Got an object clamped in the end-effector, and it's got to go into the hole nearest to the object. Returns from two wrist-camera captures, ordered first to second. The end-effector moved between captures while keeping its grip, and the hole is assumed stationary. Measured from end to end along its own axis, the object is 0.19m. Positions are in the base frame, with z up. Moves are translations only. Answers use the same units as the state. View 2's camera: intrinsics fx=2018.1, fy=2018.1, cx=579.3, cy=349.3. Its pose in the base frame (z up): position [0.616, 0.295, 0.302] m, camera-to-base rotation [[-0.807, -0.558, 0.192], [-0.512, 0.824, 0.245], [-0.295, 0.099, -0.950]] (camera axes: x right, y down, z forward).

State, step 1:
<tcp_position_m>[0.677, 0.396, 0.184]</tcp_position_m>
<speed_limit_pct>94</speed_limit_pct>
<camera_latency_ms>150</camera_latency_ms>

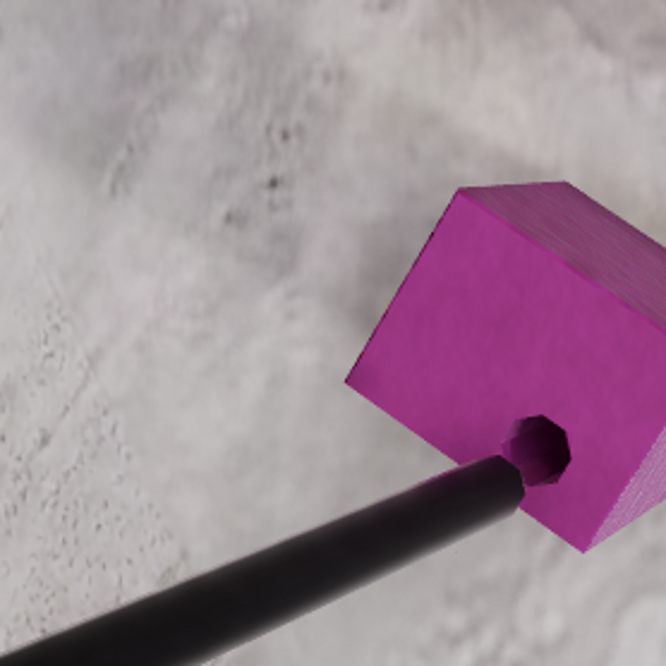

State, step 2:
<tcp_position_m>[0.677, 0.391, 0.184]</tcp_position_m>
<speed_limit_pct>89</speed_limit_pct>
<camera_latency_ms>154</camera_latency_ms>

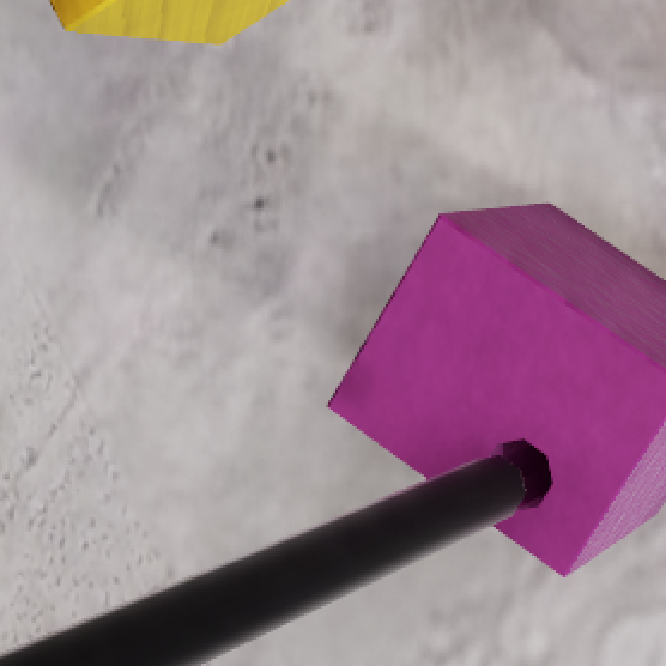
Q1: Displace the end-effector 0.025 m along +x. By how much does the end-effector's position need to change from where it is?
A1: [0.025, 0.000, 0.000]
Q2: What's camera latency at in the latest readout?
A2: 154 ms
